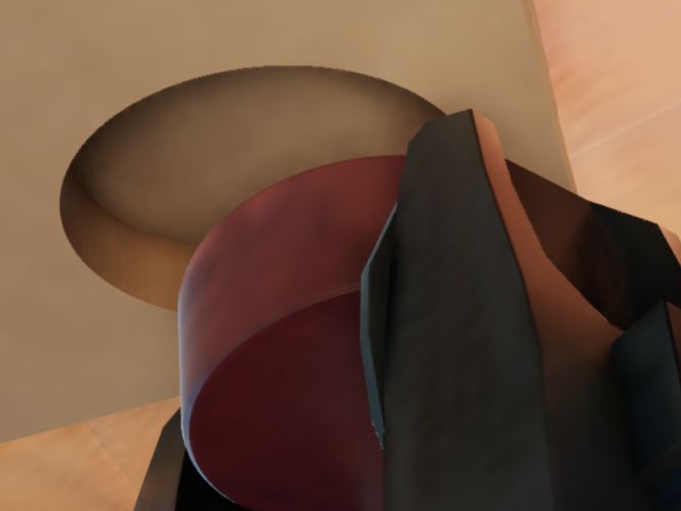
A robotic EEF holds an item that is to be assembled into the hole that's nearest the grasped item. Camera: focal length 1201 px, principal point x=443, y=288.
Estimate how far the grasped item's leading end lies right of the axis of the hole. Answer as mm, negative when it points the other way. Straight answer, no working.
+9.1

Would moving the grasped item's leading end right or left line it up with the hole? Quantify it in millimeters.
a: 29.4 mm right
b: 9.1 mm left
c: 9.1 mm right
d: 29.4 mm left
b

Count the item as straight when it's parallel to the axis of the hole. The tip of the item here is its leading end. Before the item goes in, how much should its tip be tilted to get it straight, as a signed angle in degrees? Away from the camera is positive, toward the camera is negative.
-9°

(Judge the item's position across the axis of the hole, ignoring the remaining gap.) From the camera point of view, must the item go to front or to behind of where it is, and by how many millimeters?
To front, 6.5 mm

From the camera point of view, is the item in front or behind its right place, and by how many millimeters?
Behind, 6.5 mm
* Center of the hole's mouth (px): x=276, y=210
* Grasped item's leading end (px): x=375, y=295
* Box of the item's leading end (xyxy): [177, 148, 564, 411]
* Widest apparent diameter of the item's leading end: 391 px
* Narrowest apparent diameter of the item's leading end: 258 px
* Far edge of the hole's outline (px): x=295, y=317
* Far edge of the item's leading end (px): x=386, y=409
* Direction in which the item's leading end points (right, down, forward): [-0.17, -0.74, 0.66]
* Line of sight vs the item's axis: 49°
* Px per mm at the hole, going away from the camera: 5.8
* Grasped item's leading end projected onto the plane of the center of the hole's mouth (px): x=366, y=235
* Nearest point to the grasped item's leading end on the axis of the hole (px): x=282, y=272
